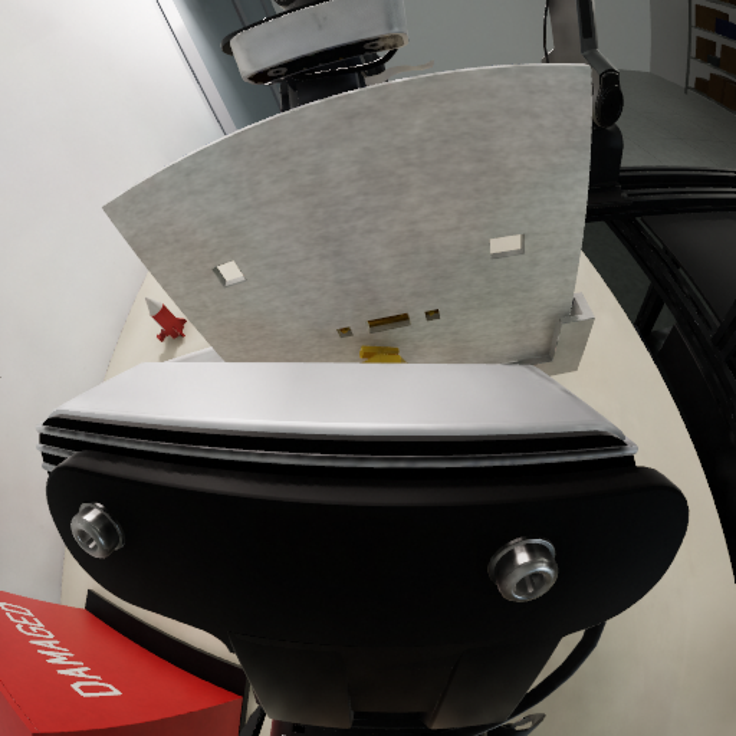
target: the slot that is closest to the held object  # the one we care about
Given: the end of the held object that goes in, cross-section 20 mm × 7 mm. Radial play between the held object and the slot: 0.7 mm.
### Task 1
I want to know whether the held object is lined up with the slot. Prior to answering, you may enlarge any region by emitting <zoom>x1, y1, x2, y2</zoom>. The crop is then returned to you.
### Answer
<zoom>290, 260, 440, 410</zoom>
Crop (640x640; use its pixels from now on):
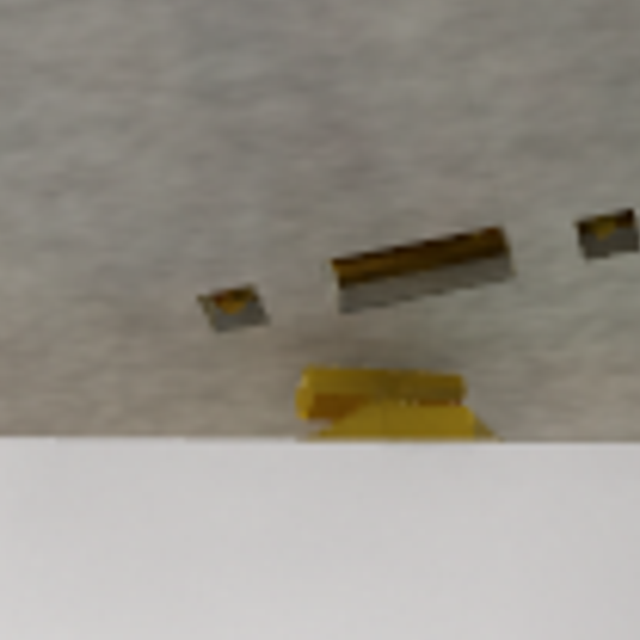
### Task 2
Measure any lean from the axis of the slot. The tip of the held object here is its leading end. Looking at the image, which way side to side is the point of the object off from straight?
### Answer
Left
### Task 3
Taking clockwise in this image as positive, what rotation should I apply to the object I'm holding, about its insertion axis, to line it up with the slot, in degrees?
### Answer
-28°
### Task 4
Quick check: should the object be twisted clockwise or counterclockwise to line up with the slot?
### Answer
counterclockwise
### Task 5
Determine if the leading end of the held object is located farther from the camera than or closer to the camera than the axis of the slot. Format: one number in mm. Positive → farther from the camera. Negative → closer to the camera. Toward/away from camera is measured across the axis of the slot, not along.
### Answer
10.9
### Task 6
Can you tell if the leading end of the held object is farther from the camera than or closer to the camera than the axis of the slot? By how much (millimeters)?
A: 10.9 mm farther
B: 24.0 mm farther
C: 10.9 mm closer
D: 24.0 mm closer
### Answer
A
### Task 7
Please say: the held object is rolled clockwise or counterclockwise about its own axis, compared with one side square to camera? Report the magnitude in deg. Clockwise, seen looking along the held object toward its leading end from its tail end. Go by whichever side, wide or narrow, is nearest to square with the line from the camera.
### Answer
Clockwise, 20 degrees
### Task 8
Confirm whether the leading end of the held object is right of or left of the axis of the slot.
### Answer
Left
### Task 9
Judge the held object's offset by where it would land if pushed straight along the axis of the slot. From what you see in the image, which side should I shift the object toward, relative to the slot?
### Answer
The right
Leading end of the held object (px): (378, 382)
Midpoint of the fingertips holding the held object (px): (419, 537)
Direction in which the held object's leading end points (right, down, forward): [-0.12, -0.79, 0.60]
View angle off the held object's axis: 50 degrees
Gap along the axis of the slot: 7.6 mm
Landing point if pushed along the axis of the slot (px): (376, 336)
